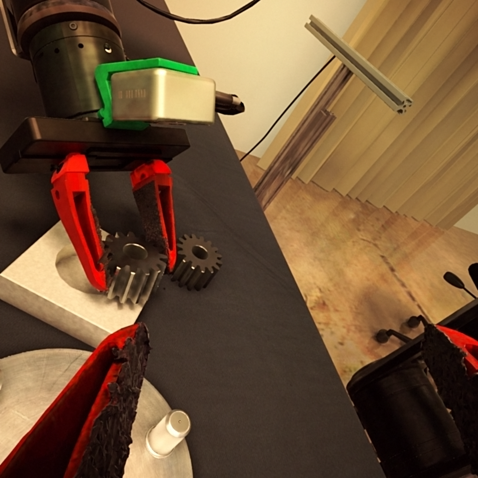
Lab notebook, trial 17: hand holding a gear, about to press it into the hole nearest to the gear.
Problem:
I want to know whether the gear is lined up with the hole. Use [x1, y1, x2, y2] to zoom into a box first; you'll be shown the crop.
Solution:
[10, 170, 230, 390]
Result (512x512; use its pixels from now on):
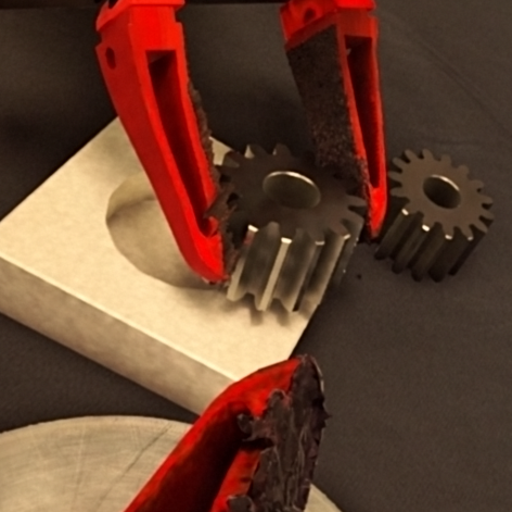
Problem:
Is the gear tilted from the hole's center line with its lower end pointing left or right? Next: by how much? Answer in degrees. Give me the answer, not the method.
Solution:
7° right
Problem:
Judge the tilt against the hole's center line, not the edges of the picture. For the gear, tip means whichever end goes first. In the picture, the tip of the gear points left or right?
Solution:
right
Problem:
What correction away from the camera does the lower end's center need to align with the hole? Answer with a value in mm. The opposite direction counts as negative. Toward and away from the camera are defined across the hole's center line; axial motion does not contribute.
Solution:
+5.2
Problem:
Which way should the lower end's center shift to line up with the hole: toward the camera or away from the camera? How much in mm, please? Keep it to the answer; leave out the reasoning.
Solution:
5.2 mm away
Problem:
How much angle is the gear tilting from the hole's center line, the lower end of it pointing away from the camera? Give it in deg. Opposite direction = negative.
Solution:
-7
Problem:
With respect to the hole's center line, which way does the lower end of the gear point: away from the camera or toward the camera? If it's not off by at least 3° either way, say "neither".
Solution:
Toward
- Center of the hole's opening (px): [190, 225]
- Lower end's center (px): [267, 258]
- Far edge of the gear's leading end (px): [287, 216]
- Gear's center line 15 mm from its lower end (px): [281, 218]
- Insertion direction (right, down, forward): [-0.50, 0.67, 0.55]
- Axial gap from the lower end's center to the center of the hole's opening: 5.7 mm
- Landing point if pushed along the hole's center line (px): [261, 271]
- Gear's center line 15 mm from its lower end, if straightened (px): [286, 225]
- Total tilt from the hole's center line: 10°
